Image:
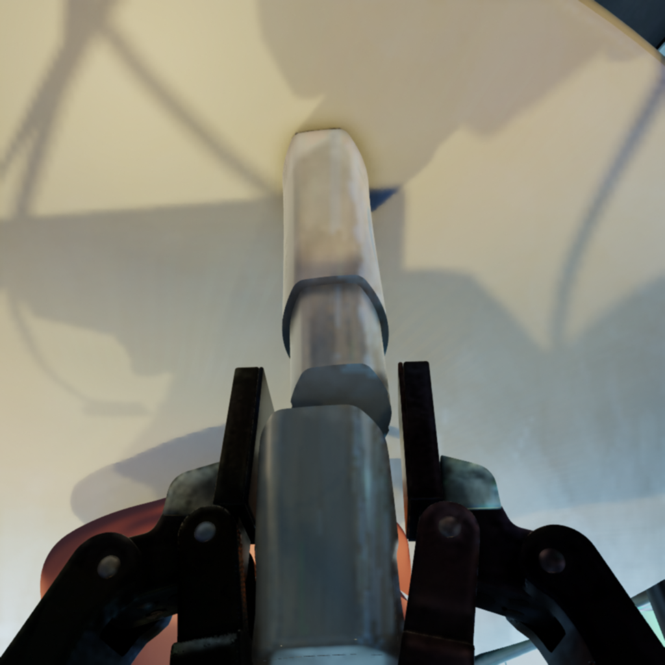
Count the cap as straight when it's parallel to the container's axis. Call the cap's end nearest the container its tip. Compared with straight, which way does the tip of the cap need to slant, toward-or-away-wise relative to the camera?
Away from the camera
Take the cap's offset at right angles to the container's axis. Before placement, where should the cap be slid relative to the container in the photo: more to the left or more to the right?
It should be slid more to the right.
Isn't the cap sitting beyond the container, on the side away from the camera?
No
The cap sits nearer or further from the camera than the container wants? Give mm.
Nearer, 1.6 mm.
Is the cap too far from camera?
No
